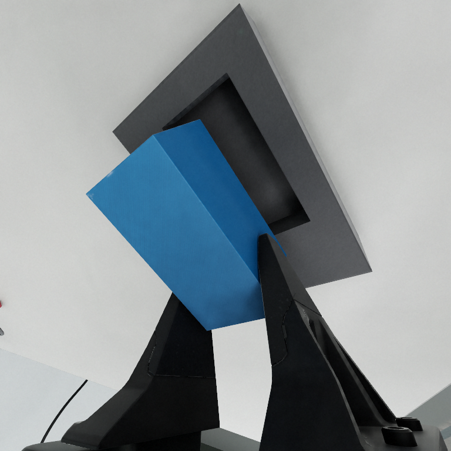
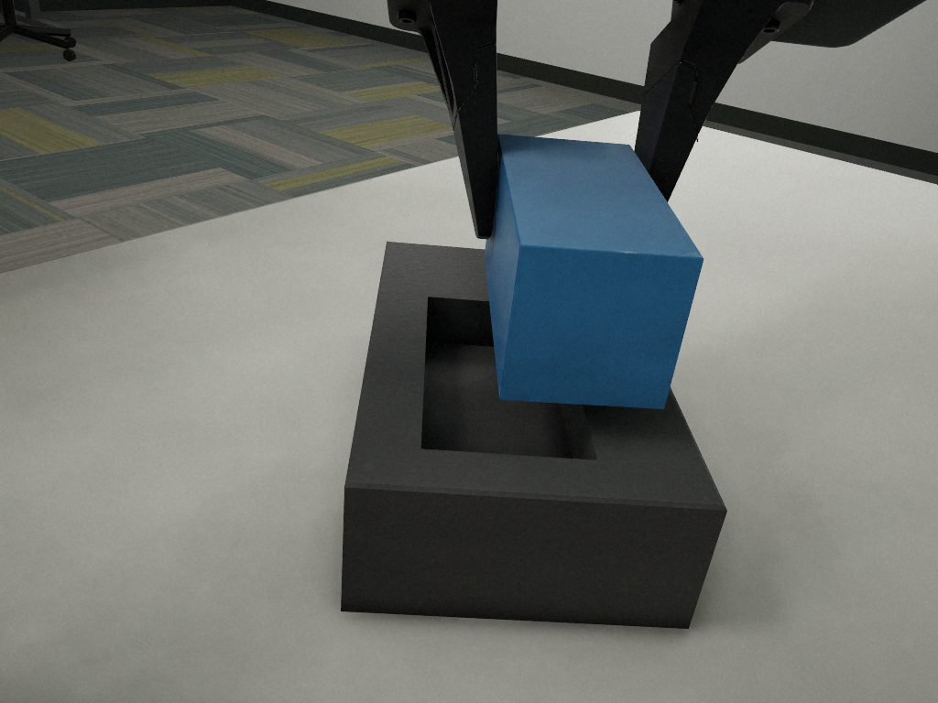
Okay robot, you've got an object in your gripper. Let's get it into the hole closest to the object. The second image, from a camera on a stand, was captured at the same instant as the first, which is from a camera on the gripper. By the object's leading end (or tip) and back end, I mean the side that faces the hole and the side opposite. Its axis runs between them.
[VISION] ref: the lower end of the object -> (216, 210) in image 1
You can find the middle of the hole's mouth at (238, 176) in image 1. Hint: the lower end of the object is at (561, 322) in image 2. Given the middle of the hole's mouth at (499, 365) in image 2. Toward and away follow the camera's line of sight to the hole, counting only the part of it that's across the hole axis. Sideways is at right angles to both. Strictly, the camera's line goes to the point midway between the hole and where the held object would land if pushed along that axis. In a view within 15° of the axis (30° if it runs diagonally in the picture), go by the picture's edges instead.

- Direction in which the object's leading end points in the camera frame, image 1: [0.26, -0.50, 0.83]
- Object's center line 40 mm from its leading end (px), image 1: (186, 256)
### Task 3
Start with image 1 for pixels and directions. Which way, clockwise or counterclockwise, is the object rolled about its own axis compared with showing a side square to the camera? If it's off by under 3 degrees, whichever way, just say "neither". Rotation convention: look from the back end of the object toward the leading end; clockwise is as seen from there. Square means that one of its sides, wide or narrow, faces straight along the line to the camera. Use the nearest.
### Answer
Clockwise
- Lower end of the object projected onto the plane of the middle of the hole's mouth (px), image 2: (555, 356)
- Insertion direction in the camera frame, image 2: [-0.10, 0.87, 0.49]
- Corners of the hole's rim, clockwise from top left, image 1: (161, 128), (226, 72), (310, 221), (246, 246)
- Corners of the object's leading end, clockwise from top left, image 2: (484, 256), (606, 265), (664, 409), (499, 400)
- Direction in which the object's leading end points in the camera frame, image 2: [-0.09, 0.85, 0.52]
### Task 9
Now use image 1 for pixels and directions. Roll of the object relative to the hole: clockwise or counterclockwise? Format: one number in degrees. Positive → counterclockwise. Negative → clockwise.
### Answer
0
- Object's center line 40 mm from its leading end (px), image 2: (584, 186)
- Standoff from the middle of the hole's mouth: 11.0 mm
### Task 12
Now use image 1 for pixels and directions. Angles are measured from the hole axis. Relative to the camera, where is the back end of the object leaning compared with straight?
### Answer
Toward the camera
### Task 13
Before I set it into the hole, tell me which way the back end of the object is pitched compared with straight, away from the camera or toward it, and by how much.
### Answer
Toward the camera by 2°
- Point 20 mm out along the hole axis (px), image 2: (508, 301)
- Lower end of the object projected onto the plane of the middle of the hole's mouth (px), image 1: (221, 201)
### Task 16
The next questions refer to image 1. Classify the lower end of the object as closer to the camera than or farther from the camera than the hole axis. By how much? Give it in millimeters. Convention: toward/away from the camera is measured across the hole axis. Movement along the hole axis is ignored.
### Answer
Farther, 18.3 mm
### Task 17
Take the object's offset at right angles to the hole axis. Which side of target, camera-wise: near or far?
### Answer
Far.
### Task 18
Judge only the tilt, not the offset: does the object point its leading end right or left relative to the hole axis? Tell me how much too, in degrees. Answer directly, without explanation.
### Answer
Right, 2 degrees
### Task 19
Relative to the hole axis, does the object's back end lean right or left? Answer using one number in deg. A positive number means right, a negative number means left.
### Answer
-2
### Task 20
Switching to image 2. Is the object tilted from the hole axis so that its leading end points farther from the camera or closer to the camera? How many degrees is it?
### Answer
Farther, 2 degrees
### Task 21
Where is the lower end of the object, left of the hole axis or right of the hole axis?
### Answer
Right
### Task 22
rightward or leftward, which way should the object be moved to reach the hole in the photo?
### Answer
leftward
